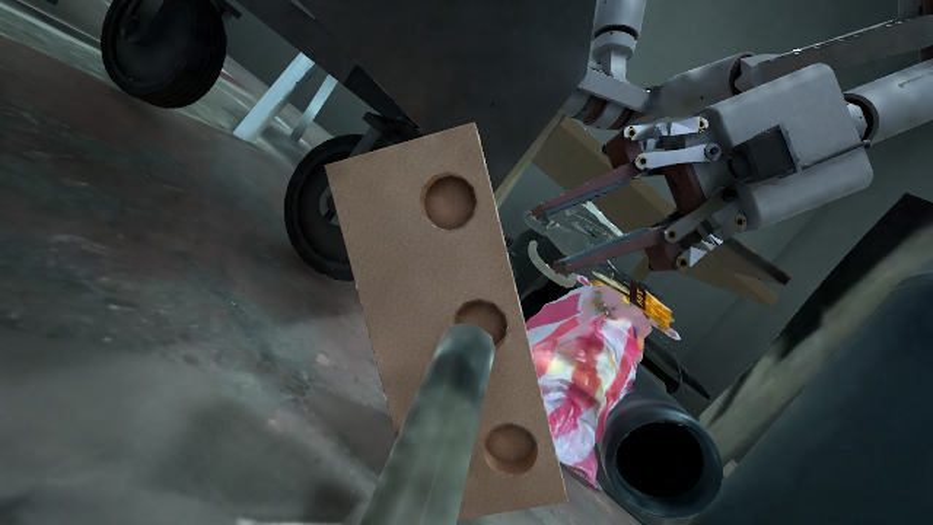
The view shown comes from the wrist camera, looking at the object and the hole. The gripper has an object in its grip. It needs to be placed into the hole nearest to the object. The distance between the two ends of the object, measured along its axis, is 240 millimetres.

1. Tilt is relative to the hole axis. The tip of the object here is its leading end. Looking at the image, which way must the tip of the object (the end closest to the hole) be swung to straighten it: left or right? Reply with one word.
left
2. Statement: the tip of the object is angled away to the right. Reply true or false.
true
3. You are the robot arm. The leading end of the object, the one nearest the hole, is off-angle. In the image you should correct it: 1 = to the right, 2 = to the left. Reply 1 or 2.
2
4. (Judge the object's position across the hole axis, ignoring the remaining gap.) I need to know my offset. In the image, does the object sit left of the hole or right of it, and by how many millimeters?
Left of it, 2.7 mm
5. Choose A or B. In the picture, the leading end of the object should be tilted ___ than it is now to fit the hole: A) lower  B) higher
A
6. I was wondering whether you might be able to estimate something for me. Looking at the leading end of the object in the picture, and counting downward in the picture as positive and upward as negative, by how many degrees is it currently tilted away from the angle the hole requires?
-24°
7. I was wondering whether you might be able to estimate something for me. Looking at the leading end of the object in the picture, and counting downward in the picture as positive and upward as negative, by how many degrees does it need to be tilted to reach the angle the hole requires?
+24°
